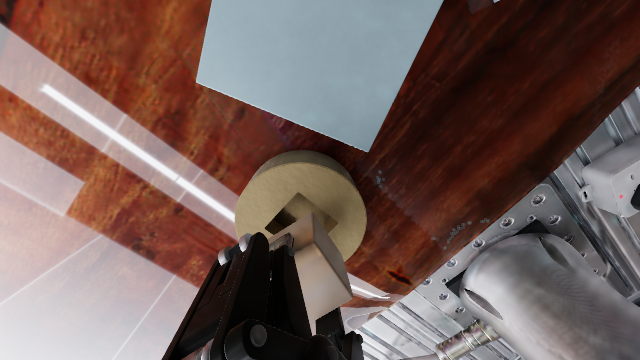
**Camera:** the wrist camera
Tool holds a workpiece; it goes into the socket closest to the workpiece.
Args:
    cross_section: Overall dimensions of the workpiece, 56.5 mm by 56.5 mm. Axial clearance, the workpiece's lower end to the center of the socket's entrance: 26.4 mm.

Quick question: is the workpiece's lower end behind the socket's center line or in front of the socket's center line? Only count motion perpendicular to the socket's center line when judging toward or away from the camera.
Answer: behind
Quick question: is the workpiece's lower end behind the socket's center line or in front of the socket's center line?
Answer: behind
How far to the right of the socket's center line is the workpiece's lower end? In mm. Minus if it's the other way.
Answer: 3.2
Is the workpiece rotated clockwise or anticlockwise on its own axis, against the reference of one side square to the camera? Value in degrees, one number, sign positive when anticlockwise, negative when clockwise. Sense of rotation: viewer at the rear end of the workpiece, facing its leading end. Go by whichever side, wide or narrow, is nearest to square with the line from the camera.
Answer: 34
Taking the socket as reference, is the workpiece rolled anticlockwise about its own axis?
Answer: no
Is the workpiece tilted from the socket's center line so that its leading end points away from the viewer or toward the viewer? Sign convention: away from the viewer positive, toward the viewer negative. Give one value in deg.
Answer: 9
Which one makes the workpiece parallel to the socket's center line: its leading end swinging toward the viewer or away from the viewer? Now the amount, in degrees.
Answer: toward, 9°
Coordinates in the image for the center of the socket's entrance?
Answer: [301, 225]
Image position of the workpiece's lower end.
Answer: [303, 248]
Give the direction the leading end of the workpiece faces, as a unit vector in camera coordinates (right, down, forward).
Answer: [-0.06, -0.22, 0.97]
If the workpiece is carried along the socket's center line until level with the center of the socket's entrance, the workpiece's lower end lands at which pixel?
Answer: [304, 232]
